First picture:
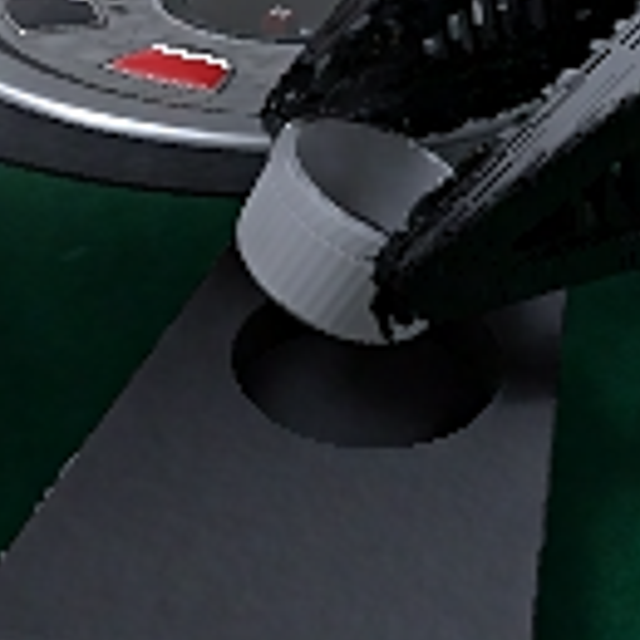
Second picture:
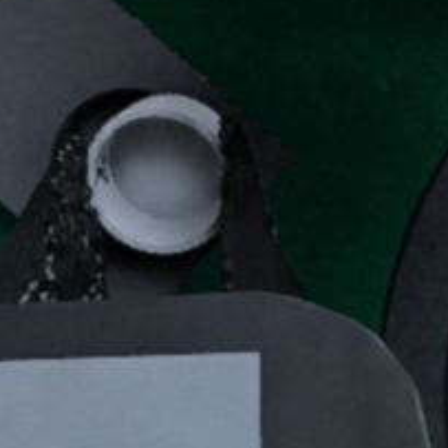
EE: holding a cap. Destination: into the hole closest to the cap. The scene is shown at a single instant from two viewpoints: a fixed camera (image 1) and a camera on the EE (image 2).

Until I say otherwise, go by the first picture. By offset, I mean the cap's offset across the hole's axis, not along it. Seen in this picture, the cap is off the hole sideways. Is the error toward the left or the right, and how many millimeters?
Toward the left, 6 mm

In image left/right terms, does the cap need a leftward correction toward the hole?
No

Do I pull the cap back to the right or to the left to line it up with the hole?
right

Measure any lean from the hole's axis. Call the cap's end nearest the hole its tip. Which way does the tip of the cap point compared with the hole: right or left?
Left

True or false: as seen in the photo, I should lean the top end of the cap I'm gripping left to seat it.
True

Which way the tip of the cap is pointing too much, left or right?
It points too much to the left.

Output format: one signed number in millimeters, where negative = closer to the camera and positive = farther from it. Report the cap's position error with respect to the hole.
8

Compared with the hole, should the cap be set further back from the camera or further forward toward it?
Further forward

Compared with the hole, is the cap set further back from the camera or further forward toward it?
Further back
